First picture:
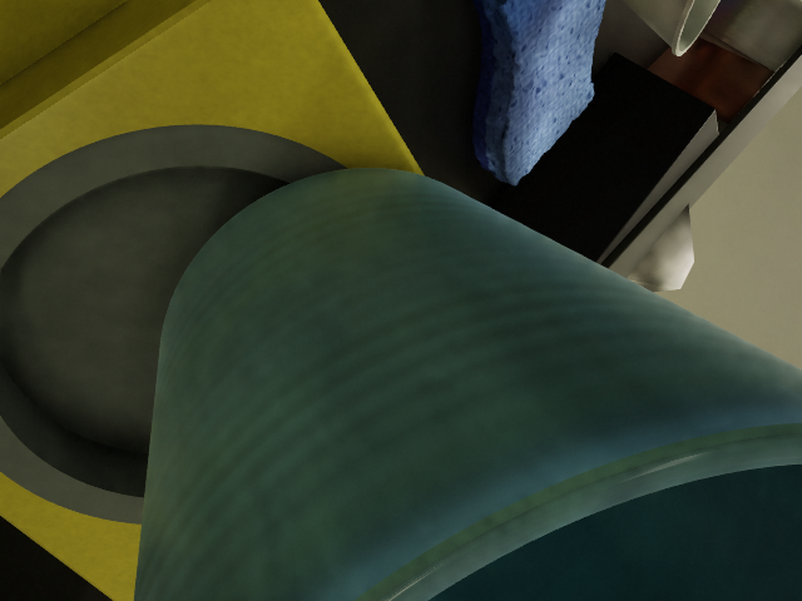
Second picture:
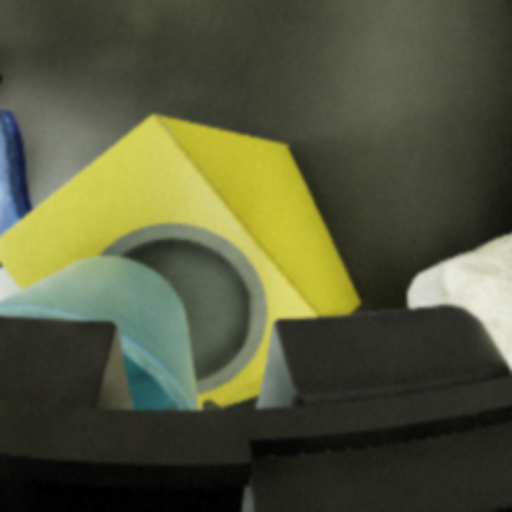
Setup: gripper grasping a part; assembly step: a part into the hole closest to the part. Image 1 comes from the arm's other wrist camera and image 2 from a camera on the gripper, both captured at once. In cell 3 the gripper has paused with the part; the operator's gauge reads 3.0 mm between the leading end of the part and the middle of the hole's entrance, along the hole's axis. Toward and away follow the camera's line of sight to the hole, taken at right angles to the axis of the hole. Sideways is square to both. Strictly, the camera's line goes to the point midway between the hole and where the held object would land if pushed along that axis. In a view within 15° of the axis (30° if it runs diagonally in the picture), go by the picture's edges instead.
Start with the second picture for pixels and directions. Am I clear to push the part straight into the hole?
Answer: Not yet. Swing the part's back end 6° nearer to the camera, pivoting on its leading end. Shift the part 1.88 cm to the right and 1.10 cm nearer to the camera. Then push it straight in.
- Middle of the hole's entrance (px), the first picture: (197, 349)
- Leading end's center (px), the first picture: (348, 340)
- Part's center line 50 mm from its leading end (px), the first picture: (475, 567)
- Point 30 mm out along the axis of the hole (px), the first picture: (218, 491)
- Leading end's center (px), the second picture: (113, 323)
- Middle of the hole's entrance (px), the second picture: (172, 314)
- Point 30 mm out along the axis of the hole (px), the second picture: (165, 341)
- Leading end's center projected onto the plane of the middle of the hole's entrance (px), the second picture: (115, 321)
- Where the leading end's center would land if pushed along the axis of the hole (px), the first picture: (344, 329)
